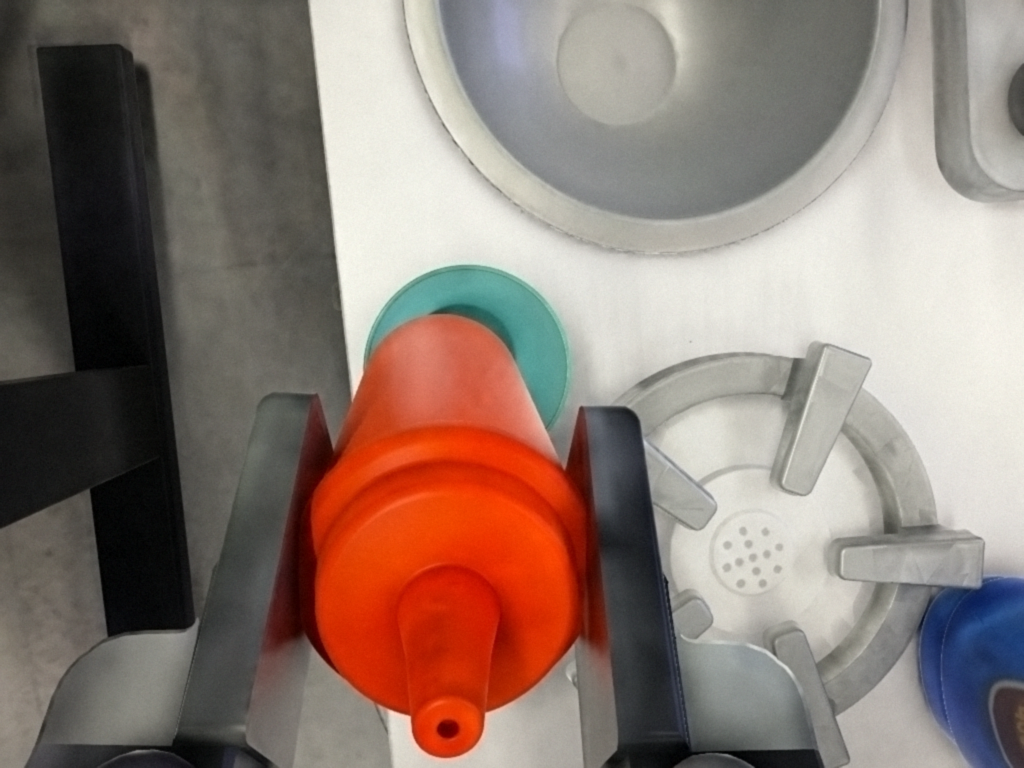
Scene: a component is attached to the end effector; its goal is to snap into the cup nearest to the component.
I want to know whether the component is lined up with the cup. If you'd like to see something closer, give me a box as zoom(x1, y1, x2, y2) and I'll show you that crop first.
zoom(100, 170, 650, 720)
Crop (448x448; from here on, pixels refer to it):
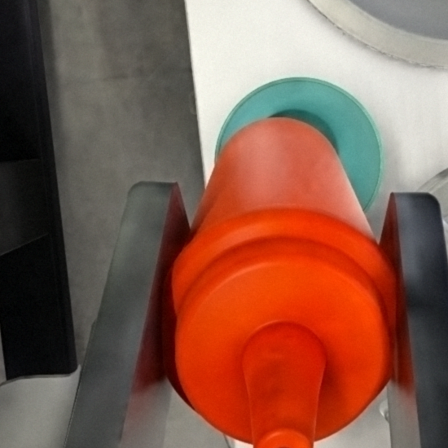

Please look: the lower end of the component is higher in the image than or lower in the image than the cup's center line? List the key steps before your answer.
Leading end at (278, 179), cup at (300, 162)
Gap along the axis ≈ 7.2 mm
Pushed straight in, it lands at (278, 177)
Its miss has a component of 15.1 px toward the bottom of the picture
Scale that way ≈ 3.48 px/mm
Offset = 15.1 / 3.48 = 4.3 mm
=> lower

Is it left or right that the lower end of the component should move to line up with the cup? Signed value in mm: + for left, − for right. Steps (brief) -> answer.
Leading end at (278, 179), cup at (300, 162)
Gap along the axis ≈ 7.2 mm
Pushed straight in, it lands at (278, 177)
Its miss has a component of 21.5 px left
Scale that way ≈ 3.5 px/mm
Offset = 21.5 / 3.5 = 6.1 mm
=> -6.1

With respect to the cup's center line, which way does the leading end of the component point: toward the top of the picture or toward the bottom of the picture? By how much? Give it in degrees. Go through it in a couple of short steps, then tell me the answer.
Leading end at (278, 179)
50 mm back along its center line: (280, 242)
If it were straight, that would be at (279, 200)
The difference has a component of 42.9 px toward the bottom of the picture
At about 5.11 px/mm, that's 42.9 / 5.11 = 8.4 mm
Its back end leans asin(8.4 / 50) = 10° that way, so its leading end points toward the top of the picture
=> up, 10 deg

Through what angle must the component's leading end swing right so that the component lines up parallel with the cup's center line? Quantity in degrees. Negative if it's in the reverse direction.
0

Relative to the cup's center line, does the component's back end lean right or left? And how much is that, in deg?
0 deg
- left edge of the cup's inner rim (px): (217, 162)
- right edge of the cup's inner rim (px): (380, 162)
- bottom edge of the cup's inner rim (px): (300, 242)
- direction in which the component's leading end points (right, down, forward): [-0.10, -0.24, 0.97]
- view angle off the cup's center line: 4 deg
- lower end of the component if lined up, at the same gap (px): (301, 163)
